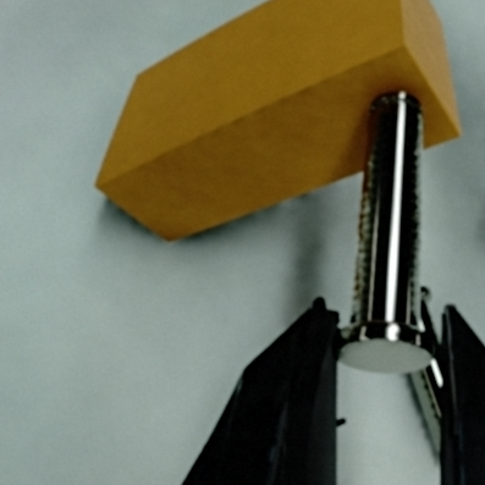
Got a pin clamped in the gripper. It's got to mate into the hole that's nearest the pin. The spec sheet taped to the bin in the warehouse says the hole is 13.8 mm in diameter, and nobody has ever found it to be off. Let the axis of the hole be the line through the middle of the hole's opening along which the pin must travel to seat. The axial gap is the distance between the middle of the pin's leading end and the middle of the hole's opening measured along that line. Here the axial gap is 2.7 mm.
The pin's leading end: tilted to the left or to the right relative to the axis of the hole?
right
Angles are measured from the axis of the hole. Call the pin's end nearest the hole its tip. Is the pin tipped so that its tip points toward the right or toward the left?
Its tip points toward the right.
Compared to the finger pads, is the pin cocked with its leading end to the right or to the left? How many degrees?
0.5° right
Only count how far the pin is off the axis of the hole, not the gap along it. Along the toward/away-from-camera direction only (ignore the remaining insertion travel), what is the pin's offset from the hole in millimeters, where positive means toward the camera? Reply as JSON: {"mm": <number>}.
{"mm": 8.6}
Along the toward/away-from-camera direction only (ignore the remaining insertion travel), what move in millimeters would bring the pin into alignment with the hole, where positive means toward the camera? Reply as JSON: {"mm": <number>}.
{"mm": -8.6}
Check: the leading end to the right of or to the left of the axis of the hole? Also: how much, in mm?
0.6 mm right
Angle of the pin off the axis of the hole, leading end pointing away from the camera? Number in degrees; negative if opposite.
-0.5
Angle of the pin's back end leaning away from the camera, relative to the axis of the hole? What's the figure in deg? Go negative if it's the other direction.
0.5
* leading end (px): [396, 109]
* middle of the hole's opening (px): [394, 127]
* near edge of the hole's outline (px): [393, 106]
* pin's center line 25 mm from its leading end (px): [391, 198]
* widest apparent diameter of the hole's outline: 57 px
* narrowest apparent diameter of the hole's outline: 40 px
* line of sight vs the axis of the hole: 45.7°
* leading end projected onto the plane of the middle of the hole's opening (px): [395, 101]
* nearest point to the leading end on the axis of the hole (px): [395, 135]
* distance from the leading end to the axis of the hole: 8.6 mm
